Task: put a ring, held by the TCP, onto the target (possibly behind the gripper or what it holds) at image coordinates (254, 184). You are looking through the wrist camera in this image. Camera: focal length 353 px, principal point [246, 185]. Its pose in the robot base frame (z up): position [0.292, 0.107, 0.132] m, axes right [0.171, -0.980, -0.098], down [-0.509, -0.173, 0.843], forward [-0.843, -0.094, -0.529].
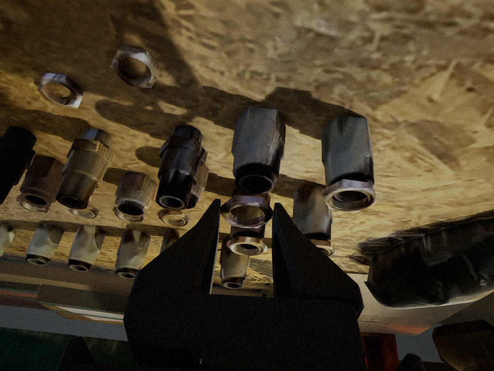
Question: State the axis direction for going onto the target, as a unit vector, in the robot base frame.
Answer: [0.00, 0.00, -1.00]

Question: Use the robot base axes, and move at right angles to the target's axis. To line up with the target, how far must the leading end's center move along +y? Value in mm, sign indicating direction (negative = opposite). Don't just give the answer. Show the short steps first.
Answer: Move right ≈ 2.6 mm, along [0.13, -0.99, 0.00]
Move to the far side ≈ -8.7 mm, along [-0.99, -0.13, 0.00]
y: 2.6 × -0.99 + -8.7 × -0.13 = -1.4 mm
So: -1.4

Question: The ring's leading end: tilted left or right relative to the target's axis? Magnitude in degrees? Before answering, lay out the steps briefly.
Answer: Leading end at [246, 209]
10 mm back along its center line: [246, 225]
If it were straight, that would be at [245, 226]
The difference has a component of 1.1 px right
At about 1.93 px/mm, that's 1.1 / 1.93 = 0.6 mm
Its tail end leans asin(0.6 / 10) = 3° that way, so its leading end points left
So: 3° left

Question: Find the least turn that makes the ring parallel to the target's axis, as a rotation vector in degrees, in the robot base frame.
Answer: [-2, -5, 0]

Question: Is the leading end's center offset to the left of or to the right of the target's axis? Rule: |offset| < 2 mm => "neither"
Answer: Left

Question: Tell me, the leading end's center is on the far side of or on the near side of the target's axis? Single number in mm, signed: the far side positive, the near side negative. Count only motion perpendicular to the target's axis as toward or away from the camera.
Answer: 8.7

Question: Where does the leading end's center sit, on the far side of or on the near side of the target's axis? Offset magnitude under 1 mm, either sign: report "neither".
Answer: Far side

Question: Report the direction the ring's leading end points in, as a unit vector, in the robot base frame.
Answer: [-0.10, 0.04, -0.99]

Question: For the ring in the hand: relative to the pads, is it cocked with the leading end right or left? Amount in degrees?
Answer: Can't tell exactly from this view: somewhere between 5° left and 27° right. I'd look again from closer, or from another side.

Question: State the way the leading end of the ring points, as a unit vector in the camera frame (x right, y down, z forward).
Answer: [0.04, -0.80, 0.60]

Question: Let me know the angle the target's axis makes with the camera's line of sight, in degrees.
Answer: 58

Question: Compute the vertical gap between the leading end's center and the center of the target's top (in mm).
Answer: 10.8

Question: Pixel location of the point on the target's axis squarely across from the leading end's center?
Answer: [252, 202]

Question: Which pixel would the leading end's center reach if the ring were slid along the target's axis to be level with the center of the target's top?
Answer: [248, 192]

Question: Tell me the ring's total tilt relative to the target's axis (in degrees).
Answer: 6
